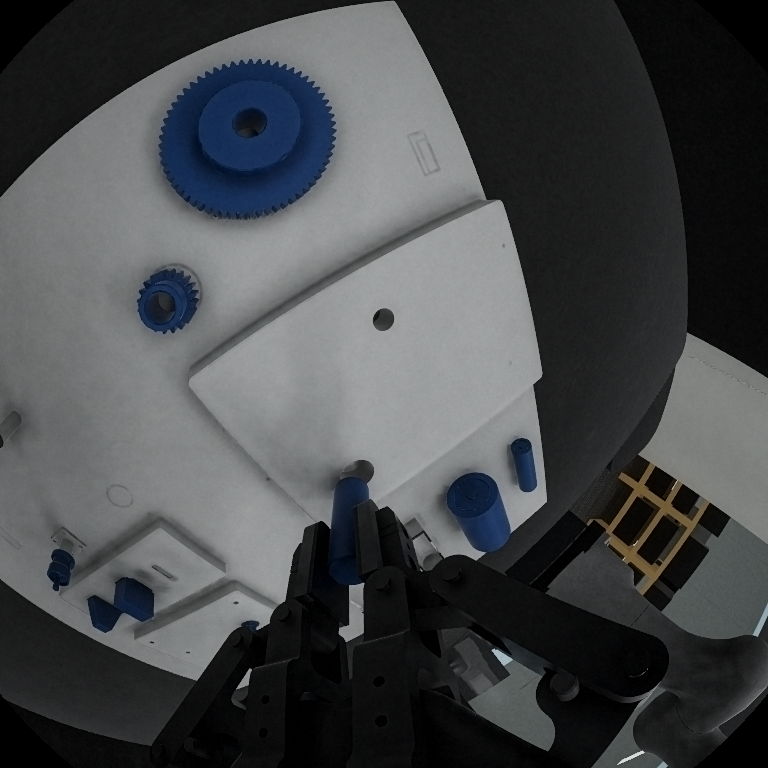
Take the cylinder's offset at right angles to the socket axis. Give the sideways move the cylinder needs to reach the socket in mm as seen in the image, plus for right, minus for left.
+6 mm

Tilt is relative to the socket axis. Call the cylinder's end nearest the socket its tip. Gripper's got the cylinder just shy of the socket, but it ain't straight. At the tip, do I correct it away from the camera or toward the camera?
Toward

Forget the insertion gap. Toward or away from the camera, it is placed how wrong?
Too far away from the camera

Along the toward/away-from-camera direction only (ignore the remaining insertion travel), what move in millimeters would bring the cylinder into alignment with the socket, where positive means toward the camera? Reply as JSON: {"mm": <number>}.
{"mm": 1}

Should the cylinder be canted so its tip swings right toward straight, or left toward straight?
Left

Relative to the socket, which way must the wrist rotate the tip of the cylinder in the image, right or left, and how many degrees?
Left, 16 degrees
